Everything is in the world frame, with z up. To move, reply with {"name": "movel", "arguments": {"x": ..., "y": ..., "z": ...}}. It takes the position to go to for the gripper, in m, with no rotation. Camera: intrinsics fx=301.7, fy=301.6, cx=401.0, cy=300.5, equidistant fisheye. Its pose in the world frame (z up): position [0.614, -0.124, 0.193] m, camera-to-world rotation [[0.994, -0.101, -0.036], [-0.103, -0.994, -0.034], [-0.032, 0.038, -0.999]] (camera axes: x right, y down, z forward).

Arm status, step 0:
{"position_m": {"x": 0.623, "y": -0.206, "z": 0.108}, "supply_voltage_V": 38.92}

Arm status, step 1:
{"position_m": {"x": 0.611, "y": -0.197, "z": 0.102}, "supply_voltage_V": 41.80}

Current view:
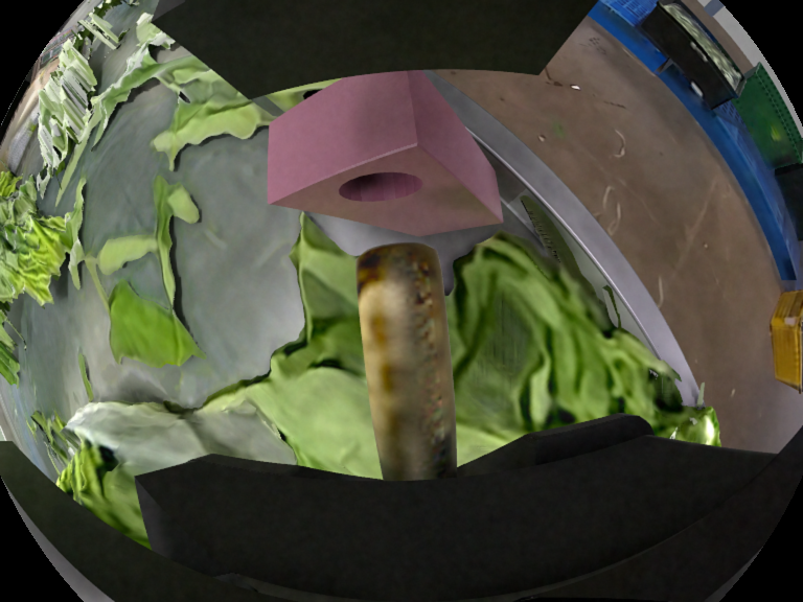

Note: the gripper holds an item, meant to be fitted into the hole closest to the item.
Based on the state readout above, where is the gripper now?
{"x": 0.611, "y": -0.197, "z": 0.102}
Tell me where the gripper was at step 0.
{"x": 0.623, "y": -0.206, "z": 0.108}
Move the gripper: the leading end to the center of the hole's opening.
{"name": "movel", "arguments": {"x": 0.608, "y": -0.176, "z": 0.100}}
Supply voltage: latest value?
41.80 V
